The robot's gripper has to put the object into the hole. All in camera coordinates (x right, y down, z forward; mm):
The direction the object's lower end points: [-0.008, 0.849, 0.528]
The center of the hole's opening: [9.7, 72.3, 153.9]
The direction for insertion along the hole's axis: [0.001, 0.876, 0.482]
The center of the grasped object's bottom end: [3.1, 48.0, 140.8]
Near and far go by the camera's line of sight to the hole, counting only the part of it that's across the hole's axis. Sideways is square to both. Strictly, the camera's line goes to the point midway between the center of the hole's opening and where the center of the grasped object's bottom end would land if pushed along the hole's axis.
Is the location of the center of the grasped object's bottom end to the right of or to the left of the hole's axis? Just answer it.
Left
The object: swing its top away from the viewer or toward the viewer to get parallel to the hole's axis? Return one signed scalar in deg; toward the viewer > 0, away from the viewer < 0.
-3
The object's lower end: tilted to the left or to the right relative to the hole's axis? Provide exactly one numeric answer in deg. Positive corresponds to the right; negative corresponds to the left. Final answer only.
-1
